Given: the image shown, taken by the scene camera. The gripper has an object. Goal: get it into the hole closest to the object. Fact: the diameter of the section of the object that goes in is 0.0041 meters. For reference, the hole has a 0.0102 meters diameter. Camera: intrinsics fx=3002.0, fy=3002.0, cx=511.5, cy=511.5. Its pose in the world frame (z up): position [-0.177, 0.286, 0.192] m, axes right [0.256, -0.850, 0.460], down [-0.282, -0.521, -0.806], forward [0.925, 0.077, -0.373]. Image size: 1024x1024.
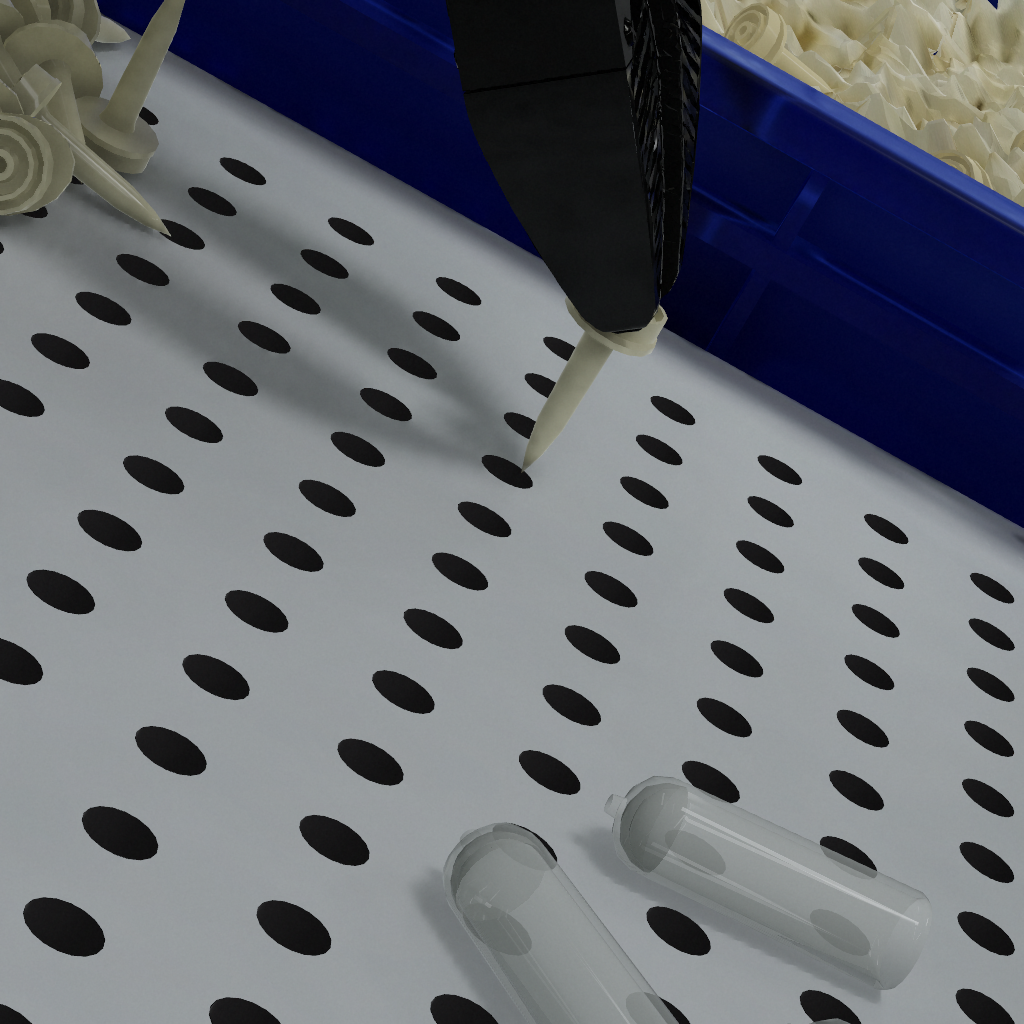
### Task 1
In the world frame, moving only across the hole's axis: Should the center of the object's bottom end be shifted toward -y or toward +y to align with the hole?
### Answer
+y
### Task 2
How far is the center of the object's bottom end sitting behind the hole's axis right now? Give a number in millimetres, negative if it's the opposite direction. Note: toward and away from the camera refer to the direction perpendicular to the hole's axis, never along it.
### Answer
+2
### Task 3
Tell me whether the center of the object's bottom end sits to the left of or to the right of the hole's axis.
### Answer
right
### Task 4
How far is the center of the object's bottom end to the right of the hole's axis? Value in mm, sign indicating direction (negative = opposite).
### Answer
+2
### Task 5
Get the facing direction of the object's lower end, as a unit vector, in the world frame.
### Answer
[0.01, 0.01, -1.00]
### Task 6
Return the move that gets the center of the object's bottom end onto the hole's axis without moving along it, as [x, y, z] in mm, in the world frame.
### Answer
[-2.0, 2.1, 0.0]
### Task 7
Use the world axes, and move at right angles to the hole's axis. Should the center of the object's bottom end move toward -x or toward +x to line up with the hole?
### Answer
-x
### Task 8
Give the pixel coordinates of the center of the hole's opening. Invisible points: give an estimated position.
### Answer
[507, 471]
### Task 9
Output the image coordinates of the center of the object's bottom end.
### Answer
[521, 473]
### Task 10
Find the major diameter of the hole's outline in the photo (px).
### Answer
58
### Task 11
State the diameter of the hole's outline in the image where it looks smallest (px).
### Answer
21
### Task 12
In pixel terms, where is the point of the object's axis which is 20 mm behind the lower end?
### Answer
[574, 381]
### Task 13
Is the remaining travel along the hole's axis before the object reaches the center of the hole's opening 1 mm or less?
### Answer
yes
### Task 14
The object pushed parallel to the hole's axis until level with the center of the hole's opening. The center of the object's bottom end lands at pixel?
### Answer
[520, 474]
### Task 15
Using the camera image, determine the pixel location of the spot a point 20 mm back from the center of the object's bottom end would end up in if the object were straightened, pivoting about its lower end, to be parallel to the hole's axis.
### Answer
[573, 380]
